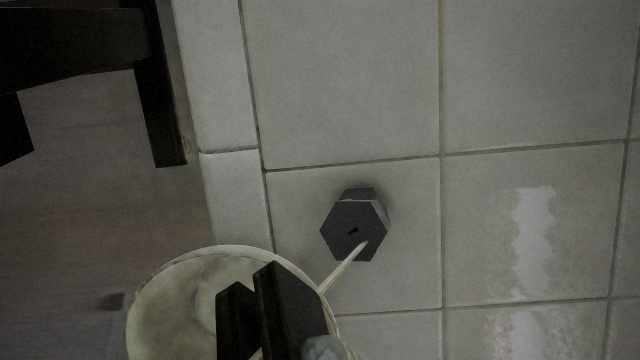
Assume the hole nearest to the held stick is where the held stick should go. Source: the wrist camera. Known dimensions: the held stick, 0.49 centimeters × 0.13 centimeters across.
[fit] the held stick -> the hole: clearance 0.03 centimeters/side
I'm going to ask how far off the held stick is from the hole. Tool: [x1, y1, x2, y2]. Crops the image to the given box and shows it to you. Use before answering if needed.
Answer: [300, 200, 400, 300]
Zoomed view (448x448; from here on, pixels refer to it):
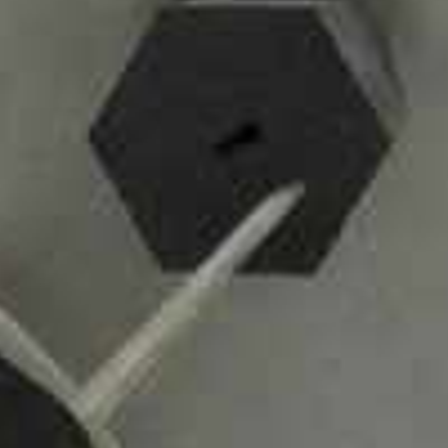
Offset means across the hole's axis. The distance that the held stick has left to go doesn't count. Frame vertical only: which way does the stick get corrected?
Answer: Toward the top
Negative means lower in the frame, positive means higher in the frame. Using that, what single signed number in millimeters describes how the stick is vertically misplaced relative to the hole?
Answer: -5.8 mm
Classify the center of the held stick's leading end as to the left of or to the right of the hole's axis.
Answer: Right
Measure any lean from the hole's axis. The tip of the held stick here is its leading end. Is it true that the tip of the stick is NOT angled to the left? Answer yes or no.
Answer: yes
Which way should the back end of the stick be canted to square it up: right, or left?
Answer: It should be canted right.
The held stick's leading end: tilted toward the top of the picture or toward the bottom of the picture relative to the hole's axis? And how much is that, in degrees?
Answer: 4° up
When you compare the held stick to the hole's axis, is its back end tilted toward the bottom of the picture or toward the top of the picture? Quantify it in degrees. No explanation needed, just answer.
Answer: 4° down
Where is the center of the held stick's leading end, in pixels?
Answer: (284, 195)
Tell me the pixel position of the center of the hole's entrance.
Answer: (237, 140)
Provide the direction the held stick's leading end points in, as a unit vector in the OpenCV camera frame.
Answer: [0.25, -0.05, 0.97]
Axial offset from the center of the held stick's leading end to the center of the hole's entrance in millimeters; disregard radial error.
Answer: Unclear when looking along the axis: about 0 to 20 mm. A look from the side would help.
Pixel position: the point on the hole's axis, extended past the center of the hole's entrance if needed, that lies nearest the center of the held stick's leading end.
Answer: (232, 143)
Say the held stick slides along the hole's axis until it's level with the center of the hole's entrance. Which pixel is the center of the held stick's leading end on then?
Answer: (289, 190)
